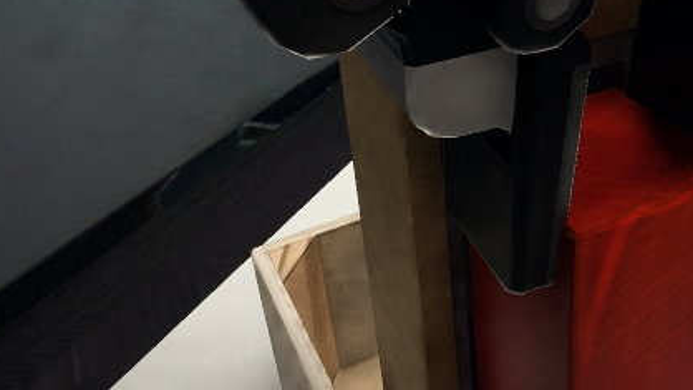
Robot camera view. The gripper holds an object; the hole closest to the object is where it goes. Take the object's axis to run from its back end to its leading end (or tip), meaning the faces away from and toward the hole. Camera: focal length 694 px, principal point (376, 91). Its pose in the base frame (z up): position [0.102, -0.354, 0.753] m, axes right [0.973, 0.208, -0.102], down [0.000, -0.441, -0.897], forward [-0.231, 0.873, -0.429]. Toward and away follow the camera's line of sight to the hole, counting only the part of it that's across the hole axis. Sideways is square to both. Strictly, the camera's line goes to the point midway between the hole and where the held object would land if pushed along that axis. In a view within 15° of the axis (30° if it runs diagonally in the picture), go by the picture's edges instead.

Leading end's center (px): (540, 250)
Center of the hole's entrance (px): (543, 238)
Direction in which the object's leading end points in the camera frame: [-0.36, -0.38, 0.85]

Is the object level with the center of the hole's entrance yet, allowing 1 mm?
Yes
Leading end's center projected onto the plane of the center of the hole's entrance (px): (537, 248)
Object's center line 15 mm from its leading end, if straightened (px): (596, 304)

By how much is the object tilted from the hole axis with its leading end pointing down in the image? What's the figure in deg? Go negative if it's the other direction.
-2

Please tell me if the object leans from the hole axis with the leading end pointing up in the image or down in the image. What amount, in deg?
2° up

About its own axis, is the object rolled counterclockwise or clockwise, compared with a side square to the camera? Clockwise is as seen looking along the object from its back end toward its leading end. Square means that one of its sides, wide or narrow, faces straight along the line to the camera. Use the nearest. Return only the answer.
Clockwise

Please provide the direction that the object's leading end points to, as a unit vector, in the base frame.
[-0.55, 0.83, 0.02]

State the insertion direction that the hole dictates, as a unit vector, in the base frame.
[-0.57, 0.82, 0.00]
